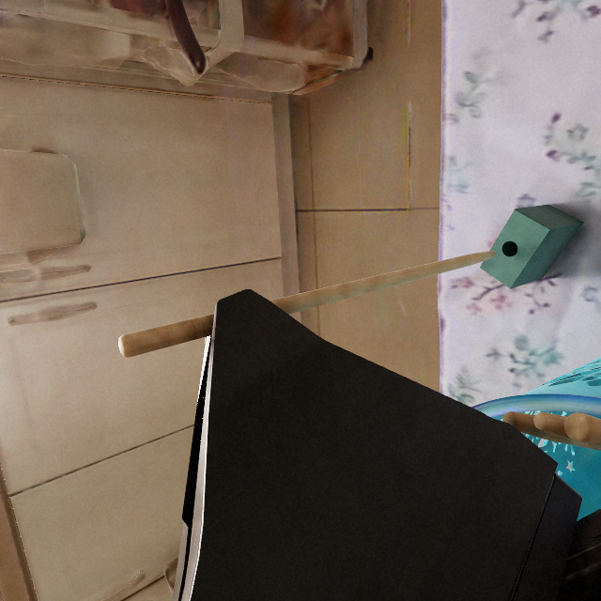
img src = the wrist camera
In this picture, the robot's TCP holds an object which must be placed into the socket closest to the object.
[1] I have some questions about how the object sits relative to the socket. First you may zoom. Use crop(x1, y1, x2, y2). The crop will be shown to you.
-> crop(440, 210, 540, 310)
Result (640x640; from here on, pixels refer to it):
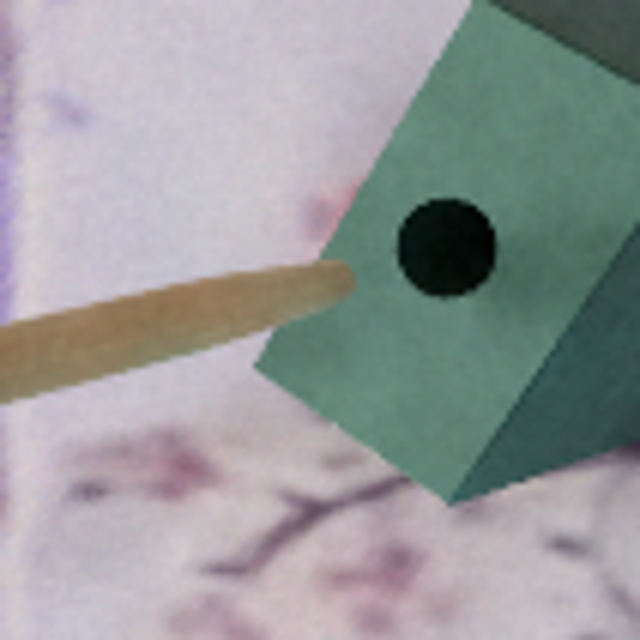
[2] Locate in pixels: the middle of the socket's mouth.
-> [446, 248]
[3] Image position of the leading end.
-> [337, 280]
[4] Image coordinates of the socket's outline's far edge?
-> [397, 260]
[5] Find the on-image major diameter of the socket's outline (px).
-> 102 px
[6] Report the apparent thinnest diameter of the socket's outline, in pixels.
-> 100 px
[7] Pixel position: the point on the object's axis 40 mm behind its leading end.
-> [84, 343]
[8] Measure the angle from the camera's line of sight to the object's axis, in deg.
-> 25°
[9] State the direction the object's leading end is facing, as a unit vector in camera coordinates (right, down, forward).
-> [0.75, -0.19, 0.63]
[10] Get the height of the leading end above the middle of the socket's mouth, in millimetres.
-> 5.8 mm
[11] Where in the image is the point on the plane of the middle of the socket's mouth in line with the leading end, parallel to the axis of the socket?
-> [374, 271]
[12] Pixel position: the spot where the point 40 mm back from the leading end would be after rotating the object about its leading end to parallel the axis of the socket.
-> [48, 351]
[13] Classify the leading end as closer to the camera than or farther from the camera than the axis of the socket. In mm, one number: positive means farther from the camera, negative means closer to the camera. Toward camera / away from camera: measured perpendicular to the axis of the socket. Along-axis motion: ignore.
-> 6.3
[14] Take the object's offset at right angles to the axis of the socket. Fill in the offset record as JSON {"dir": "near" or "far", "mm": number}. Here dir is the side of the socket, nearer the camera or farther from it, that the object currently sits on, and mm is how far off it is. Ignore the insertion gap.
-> {"dir": "far", "mm": 6.3}
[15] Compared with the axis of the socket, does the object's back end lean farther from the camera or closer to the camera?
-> Closer
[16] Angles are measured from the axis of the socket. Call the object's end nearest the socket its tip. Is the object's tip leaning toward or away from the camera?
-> It's leaning away from the camera.
